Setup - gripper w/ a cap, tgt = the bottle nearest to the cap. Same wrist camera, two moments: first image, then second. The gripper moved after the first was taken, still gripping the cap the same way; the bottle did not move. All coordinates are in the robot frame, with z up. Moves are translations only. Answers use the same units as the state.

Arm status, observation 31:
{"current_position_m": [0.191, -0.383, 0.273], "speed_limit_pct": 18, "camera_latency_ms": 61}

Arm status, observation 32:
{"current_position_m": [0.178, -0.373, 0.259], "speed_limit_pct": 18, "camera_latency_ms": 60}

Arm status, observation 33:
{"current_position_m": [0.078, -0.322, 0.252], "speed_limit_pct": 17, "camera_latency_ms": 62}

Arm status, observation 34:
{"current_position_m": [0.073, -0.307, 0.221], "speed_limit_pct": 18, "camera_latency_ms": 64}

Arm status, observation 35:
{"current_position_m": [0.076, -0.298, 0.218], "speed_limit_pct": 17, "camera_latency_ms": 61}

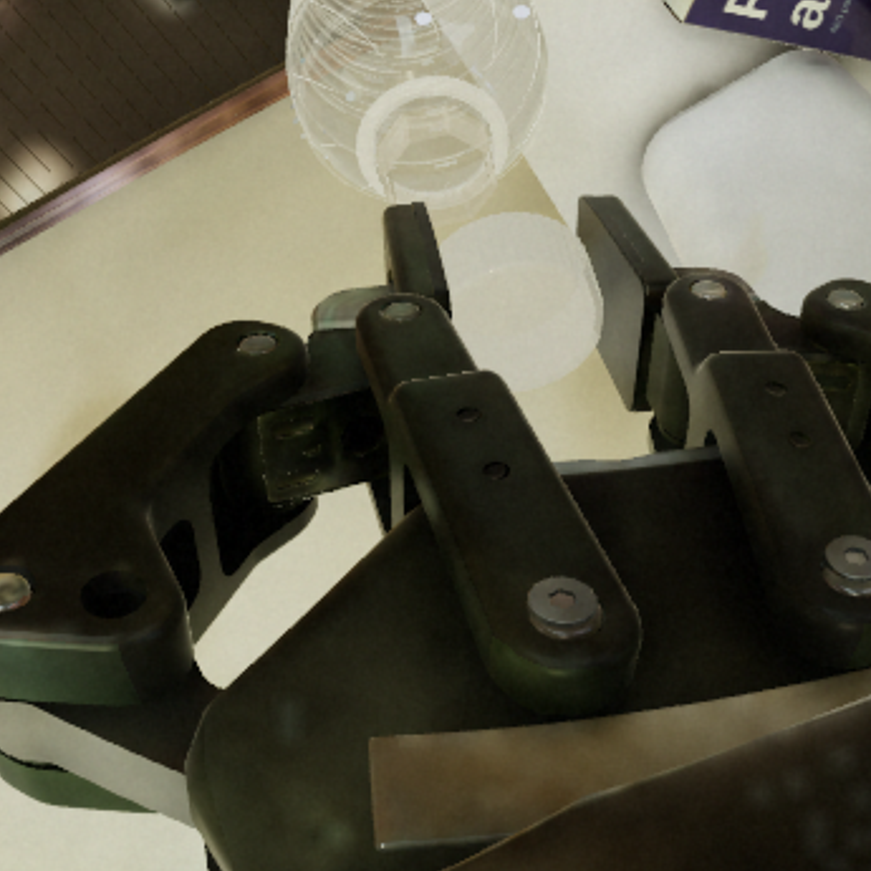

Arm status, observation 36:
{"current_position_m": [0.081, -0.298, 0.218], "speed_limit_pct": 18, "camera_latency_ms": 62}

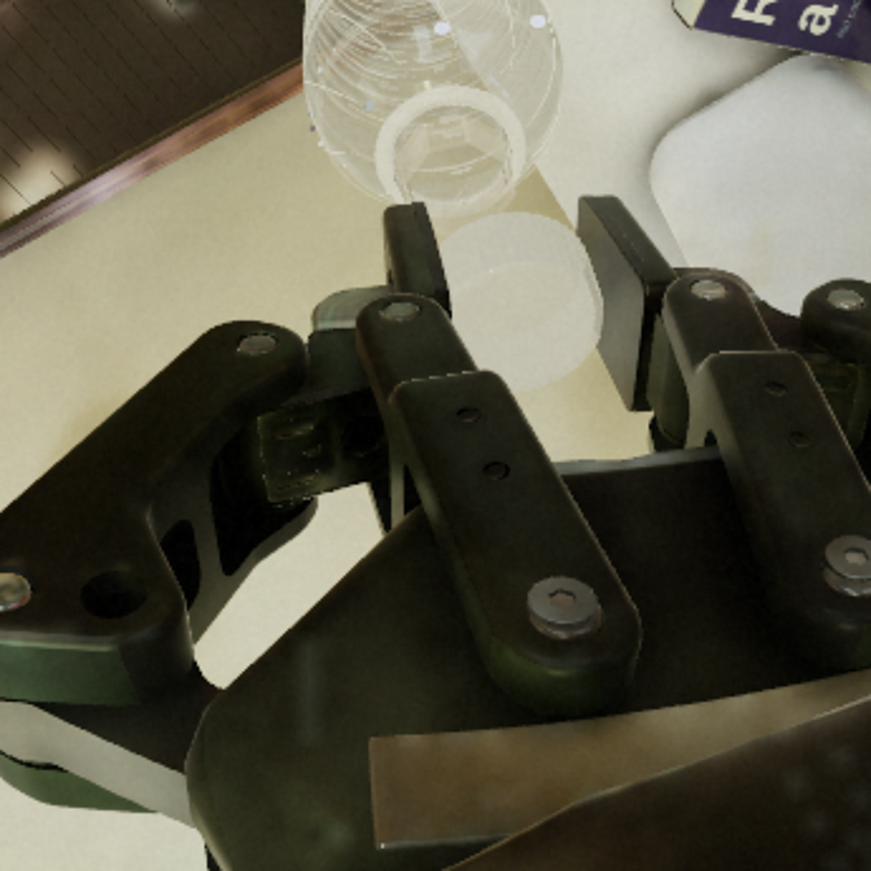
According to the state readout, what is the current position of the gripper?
[0.081, -0.298, 0.218]
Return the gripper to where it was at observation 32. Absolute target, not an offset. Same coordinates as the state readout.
[0.178, -0.373, 0.259]
